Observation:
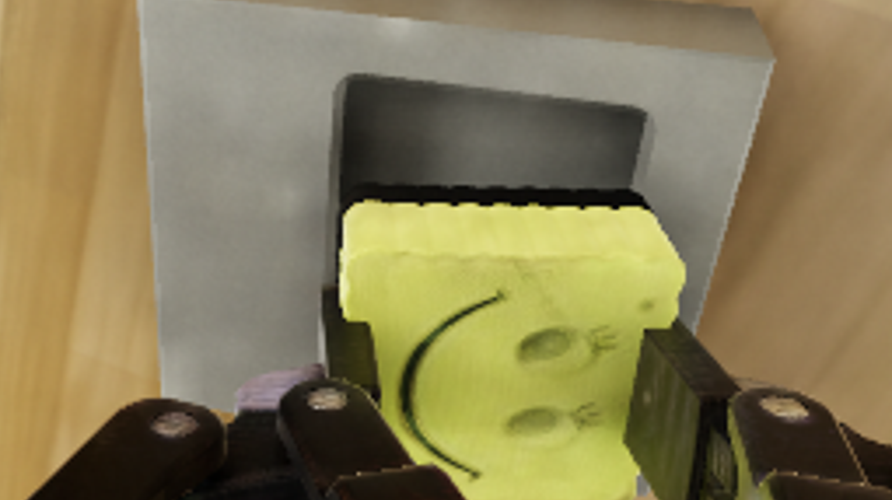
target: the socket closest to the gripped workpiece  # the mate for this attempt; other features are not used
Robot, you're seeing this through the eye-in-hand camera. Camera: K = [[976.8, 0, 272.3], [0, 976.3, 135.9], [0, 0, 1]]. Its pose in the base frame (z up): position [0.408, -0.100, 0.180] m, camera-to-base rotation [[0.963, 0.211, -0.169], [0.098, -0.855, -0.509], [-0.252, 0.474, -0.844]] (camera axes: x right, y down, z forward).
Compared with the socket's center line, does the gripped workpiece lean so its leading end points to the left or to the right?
left
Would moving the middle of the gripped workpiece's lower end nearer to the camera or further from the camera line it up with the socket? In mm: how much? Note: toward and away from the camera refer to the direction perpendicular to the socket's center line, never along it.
9.6 mm nearer
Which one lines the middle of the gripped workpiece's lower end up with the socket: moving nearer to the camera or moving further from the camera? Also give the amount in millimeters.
9.6 mm nearer
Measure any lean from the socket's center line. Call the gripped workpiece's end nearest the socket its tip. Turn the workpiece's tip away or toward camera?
toward
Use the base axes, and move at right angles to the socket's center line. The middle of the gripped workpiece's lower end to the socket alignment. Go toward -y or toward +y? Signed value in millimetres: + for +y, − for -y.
+9.2
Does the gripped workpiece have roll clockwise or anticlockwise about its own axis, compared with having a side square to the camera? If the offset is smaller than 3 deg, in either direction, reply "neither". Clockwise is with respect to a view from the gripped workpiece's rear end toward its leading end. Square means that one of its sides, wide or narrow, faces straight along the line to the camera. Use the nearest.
clockwise
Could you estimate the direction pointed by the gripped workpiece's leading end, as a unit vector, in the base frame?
[-0.22, -0.08, -0.97]
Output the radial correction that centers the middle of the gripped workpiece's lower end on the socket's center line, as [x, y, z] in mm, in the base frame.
[-3.8, 9.2, 0.0]
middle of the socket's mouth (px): (473, 223)
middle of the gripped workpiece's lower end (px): (478, 312)
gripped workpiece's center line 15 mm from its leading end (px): (493, 368)
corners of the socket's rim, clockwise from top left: (333, 69), (662, 109), (601, 365), (321, 315)
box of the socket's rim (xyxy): [321, 69, 662, 365]
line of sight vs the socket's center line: 34 deg
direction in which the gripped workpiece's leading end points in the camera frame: [0.03, -0.43, 0.90]
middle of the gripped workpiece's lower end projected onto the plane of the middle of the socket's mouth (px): (483, 268)
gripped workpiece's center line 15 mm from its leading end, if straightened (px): (471, 370)
